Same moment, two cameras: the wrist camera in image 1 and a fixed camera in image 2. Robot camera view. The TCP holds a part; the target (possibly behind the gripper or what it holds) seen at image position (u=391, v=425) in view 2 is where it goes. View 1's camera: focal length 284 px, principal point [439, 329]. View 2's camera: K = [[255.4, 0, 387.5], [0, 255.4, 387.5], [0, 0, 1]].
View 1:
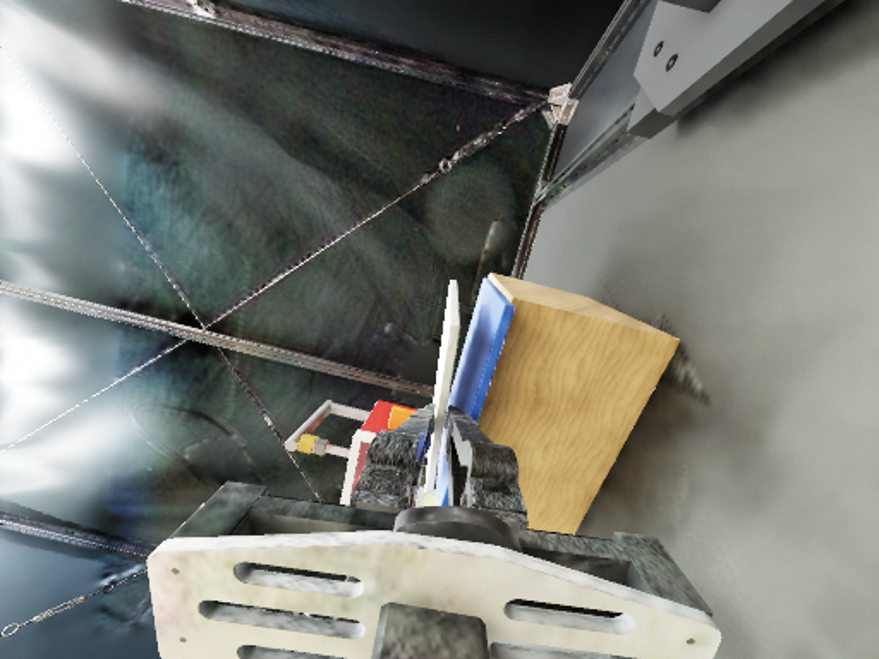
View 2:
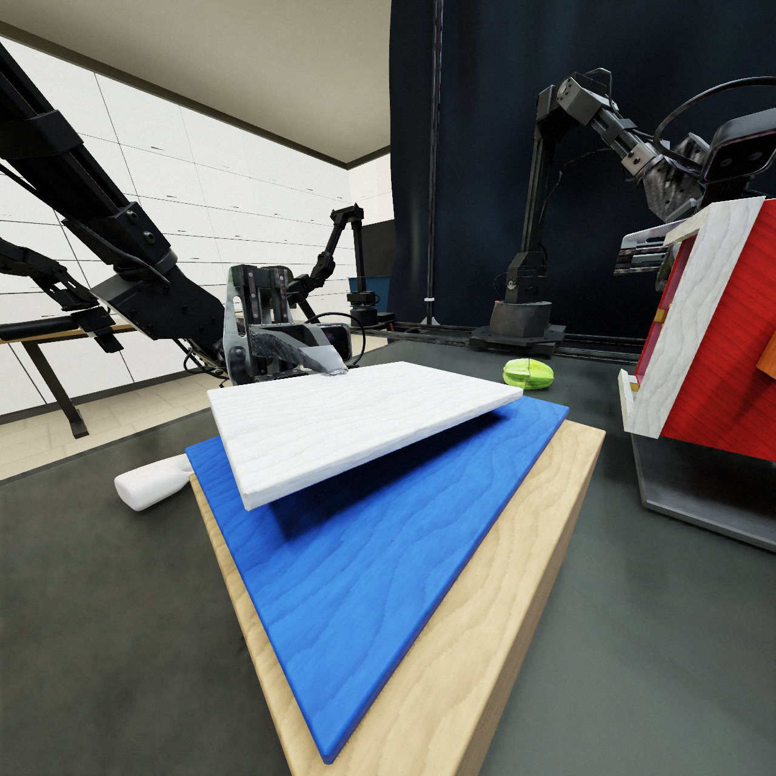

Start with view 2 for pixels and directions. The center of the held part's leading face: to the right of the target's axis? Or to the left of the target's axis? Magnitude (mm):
left, 11 mm
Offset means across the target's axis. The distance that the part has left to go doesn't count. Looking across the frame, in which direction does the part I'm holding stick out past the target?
To the left.
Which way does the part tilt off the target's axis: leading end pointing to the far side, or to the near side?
near side
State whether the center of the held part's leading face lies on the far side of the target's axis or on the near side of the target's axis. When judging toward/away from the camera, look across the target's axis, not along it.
far side
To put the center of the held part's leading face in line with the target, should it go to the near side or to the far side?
near side
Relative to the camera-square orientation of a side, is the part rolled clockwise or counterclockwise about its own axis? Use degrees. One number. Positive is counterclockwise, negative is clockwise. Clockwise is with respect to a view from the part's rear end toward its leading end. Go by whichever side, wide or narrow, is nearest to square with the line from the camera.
+34
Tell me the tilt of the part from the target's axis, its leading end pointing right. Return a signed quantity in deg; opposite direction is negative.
-3
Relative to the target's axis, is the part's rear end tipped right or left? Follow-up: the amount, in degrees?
right, 3 degrees
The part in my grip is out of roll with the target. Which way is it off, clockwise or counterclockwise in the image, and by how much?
Clockwise, by 7°.
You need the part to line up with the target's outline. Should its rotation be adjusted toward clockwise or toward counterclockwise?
It should be adjusted toward counterclockwise.
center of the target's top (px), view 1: [462, 384]
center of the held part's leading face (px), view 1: [446, 378]
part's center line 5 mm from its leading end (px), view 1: [439, 378]
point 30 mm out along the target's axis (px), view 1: [426, 375]
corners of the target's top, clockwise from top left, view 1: [483, 276], [505, 303], [431, 533], [442, 421]
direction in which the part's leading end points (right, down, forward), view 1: [0.99, 0.13, 0.01]
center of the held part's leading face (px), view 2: [368, 400]
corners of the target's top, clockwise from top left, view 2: [182, 447], [403, 365], [571, 406], [322, 766]
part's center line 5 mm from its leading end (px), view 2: [368, 390]
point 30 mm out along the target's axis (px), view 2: [388, 373]
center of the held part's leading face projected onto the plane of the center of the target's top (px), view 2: [370, 424]
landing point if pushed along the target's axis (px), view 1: [464, 383]
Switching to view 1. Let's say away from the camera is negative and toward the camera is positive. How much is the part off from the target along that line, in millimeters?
+12 mm
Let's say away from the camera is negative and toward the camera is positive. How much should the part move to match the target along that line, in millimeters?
-12 mm
